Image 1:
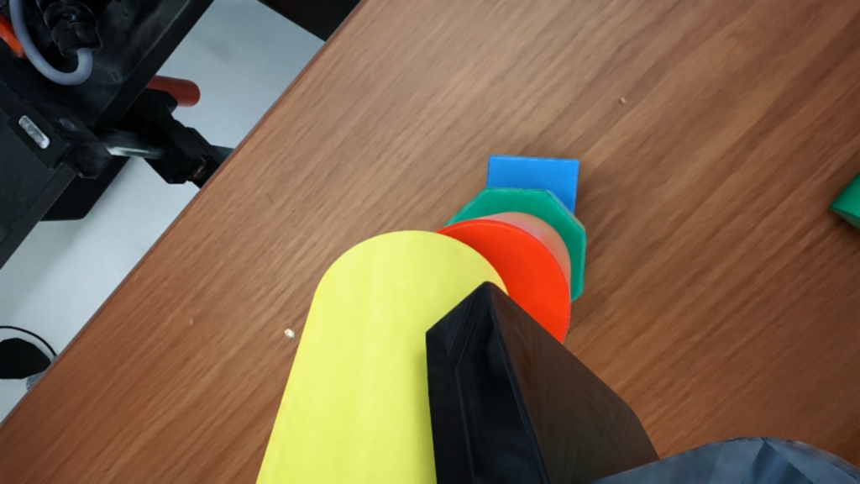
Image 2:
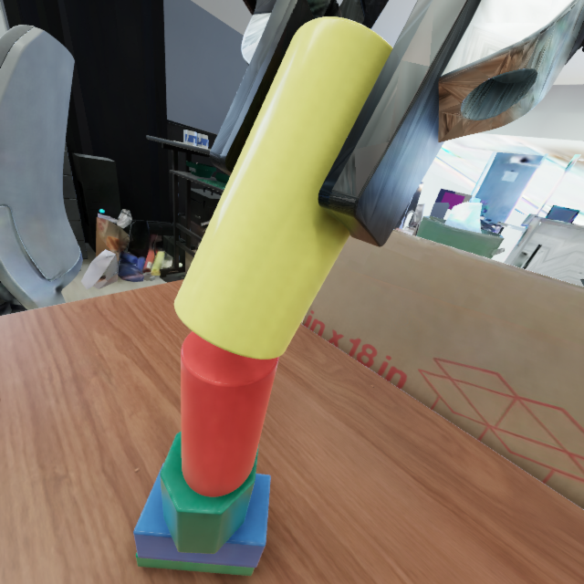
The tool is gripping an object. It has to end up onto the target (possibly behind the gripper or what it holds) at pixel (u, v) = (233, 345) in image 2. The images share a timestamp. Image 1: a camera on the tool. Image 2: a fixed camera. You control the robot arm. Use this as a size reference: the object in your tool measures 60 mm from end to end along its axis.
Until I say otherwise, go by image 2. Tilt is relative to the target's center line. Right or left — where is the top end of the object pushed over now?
It is pushed over to the right.

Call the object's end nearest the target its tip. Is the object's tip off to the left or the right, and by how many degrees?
The left, 19.4°

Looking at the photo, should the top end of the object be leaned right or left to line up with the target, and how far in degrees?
Left, 19.4°

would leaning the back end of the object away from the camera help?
no

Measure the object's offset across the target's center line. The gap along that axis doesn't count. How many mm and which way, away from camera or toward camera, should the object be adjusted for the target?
8 mm away from the camera.

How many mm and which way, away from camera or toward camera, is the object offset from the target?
8 mm toward the camera.
